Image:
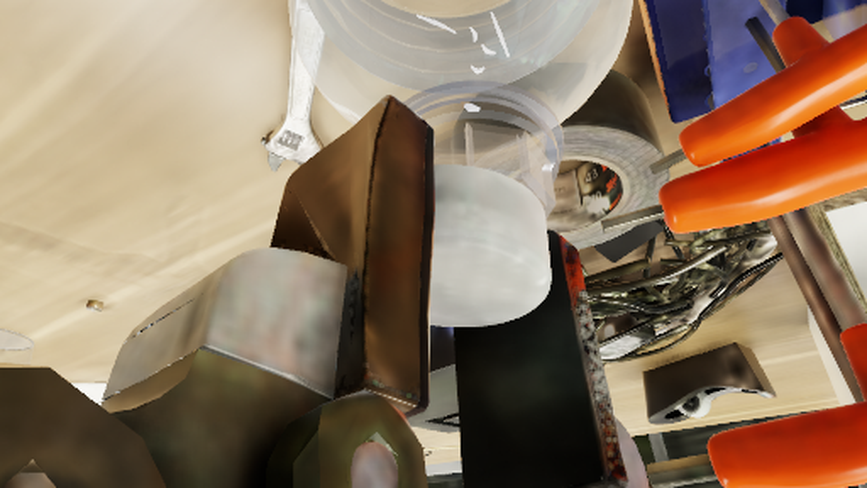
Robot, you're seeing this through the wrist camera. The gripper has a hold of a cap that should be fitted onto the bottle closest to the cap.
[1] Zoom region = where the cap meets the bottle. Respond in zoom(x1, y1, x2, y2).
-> zoom(290, 80, 630, 420)
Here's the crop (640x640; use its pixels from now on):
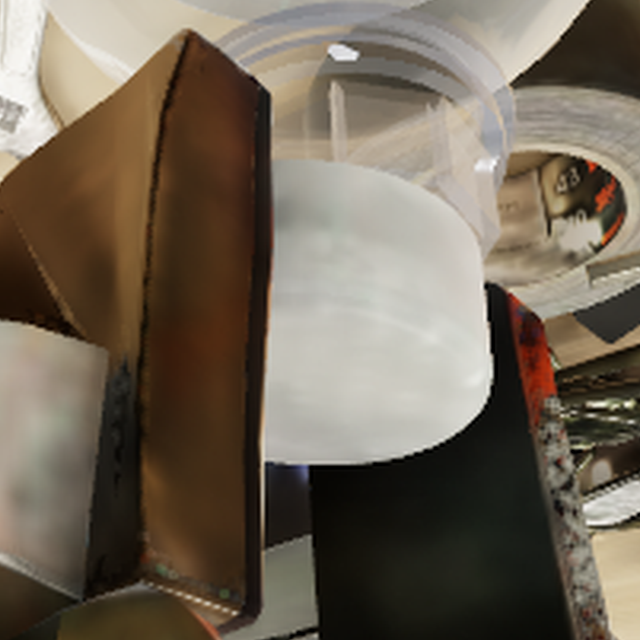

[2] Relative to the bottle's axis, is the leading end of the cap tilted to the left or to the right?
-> right

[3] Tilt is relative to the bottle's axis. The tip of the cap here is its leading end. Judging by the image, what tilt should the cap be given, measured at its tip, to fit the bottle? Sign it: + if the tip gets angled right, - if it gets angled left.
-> -5.3°

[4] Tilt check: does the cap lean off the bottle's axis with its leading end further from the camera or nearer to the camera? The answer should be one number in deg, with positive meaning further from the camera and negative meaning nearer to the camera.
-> 0.0

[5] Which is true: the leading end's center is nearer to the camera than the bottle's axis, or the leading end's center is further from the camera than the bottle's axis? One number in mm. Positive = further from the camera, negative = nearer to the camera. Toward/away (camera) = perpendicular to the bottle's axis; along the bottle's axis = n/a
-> -1

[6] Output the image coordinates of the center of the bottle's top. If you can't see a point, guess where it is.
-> (357, 251)

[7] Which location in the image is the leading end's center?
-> (305, 269)

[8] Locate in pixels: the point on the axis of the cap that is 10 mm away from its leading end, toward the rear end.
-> (296, 384)

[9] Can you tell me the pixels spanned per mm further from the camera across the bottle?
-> 7.3

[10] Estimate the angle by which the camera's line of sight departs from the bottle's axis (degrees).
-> 55.3

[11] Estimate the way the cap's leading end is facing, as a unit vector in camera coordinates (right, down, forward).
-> [0.08, -0.85, 0.52]

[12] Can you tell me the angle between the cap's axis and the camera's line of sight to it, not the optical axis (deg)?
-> 56.4

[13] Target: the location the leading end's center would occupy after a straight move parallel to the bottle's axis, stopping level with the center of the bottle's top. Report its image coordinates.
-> (304, 250)

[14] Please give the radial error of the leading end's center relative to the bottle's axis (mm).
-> 4
